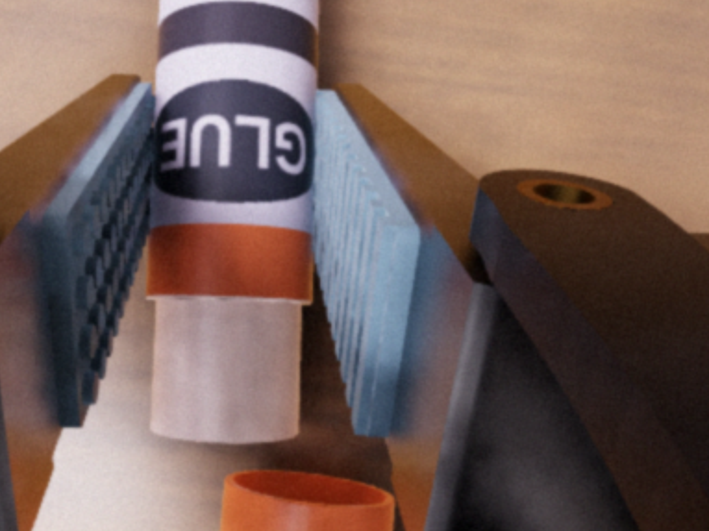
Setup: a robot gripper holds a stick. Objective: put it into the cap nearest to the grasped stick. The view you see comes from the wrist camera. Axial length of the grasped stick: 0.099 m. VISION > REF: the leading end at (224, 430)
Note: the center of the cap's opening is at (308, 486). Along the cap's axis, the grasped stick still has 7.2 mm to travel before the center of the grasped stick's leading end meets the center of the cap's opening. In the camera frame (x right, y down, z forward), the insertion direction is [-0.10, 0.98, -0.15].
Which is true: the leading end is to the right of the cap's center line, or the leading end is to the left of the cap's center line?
Left
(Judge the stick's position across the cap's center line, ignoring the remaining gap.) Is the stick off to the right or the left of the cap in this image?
The left
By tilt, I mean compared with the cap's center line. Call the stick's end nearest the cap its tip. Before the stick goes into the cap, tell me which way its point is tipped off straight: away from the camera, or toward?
Away
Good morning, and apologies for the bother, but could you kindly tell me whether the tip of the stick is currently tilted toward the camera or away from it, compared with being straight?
Away
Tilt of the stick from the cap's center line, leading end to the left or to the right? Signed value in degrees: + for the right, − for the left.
4
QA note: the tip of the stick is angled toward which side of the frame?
Right
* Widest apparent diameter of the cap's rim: 152 px
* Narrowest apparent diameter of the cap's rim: 28 px
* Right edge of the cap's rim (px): (385, 495)
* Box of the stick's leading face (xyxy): [151, 419, 298, 443]
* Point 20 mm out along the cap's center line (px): (319, 356)
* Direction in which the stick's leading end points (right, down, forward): [-0.03, 0.99, -0.10]
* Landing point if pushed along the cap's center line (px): (219, 478)
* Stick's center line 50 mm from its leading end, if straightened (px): (256, 122)
